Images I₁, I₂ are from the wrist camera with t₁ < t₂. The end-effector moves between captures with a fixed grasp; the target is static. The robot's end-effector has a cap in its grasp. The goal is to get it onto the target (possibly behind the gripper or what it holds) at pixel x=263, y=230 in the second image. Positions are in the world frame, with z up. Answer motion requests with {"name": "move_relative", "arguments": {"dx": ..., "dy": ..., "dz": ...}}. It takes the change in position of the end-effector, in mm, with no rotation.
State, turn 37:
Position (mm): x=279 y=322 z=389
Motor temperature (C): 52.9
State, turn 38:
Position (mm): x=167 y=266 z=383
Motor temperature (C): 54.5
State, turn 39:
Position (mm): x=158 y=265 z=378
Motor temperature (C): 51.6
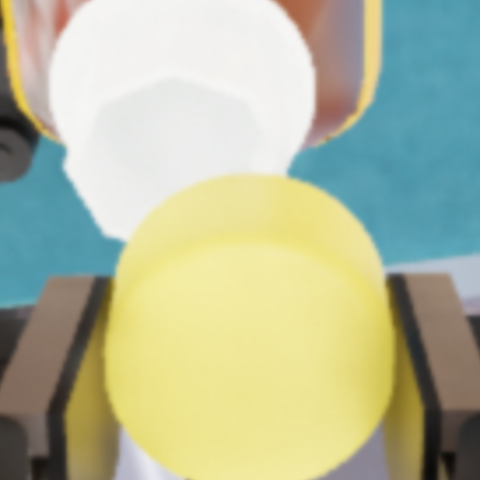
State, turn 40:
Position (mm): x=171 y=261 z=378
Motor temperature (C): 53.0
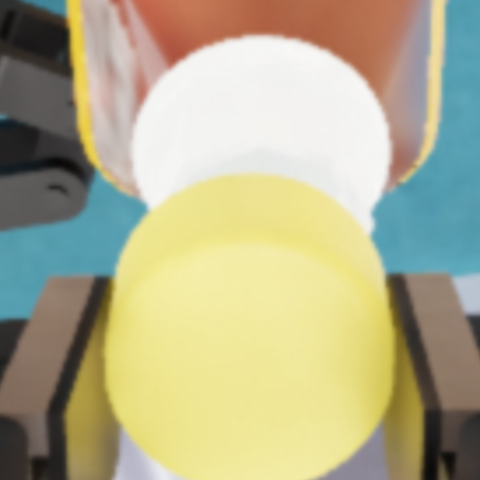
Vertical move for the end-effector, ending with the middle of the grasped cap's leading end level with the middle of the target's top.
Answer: {"name": "move_relative", "arguments": {"dx": 0, "dy": 0, "dz": -8}}
